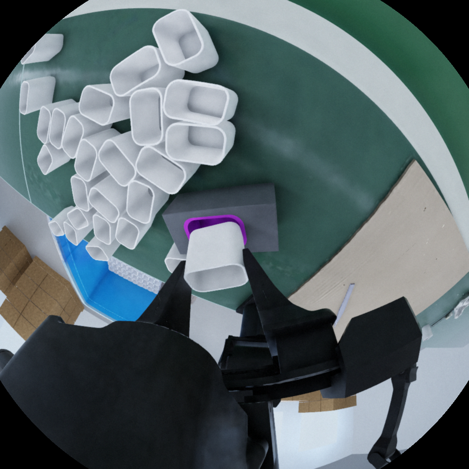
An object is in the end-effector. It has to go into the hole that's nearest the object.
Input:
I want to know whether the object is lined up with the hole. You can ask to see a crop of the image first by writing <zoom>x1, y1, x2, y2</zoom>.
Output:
<zoom>190, 210, 290, 310</zoom>
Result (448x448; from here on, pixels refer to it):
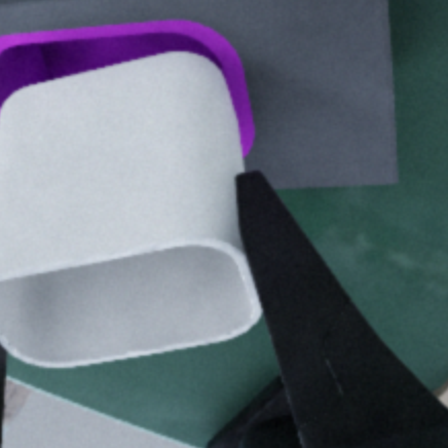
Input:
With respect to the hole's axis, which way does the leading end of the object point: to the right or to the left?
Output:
Left
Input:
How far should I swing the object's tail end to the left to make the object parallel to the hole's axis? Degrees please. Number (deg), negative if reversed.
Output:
+12.1
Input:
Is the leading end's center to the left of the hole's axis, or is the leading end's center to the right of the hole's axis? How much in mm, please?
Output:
Right, 2.5 mm
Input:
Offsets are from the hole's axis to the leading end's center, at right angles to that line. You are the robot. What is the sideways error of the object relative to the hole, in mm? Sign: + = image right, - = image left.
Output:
+2.5 mm
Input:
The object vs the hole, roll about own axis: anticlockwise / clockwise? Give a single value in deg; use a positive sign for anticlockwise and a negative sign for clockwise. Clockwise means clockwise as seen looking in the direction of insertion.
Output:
+3.2
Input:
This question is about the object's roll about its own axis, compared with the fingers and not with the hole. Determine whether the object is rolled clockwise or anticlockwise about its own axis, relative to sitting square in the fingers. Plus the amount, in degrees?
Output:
Anticlockwise, 1.0°
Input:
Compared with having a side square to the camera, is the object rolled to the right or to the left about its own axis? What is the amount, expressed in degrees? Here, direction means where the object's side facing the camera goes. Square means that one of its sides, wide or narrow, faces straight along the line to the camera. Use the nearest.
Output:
Left, 18.3°
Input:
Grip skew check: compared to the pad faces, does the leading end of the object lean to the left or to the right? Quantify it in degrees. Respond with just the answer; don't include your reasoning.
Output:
Left, 0.2°
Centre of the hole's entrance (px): (110, 106)
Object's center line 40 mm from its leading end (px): (117, 300)
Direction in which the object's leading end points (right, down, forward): [-0.06, -0.67, 0.74]
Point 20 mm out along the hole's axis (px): (84, 178)
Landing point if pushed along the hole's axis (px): (124, 104)
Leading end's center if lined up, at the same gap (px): (104, 123)
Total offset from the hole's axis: 3.0 mm
